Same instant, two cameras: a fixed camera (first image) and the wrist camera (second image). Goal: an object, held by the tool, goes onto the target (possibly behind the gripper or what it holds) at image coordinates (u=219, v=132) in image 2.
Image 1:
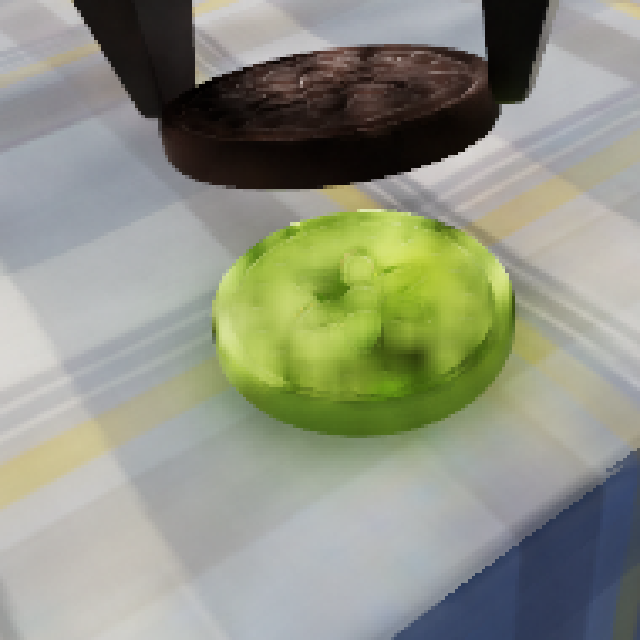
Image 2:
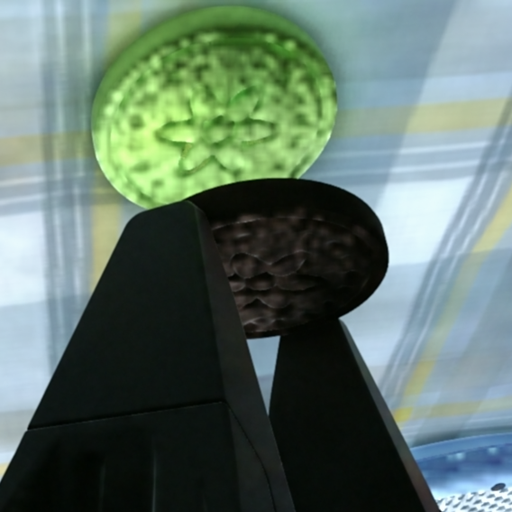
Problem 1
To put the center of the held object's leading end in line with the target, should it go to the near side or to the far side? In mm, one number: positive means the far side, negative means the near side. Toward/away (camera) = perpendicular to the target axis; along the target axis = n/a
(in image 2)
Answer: -4
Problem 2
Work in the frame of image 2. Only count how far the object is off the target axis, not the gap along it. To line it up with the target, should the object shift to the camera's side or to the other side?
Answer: the camera's side
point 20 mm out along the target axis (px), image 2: (244, 210)
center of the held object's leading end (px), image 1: (328, 134)
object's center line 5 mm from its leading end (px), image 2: (262, 278)
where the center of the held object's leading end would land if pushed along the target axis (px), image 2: (223, 147)
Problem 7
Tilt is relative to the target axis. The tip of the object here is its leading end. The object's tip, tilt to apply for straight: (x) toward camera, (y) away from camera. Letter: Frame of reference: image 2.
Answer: y
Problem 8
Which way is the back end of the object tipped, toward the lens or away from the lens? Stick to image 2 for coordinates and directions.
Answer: Away from the lens
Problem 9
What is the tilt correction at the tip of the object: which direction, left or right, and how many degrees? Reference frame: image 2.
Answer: Left, 7°
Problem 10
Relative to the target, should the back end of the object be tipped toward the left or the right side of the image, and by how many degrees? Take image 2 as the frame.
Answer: Toward the right side, 7 degrees
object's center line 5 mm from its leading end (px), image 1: (323, 97)
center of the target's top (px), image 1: (360, 294)
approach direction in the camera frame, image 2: [-0.20, -0.73, 0.66]
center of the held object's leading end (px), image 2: (257, 251)
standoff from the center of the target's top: 26 mm
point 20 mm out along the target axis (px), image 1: (354, 179)
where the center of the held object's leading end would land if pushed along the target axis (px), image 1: (338, 286)
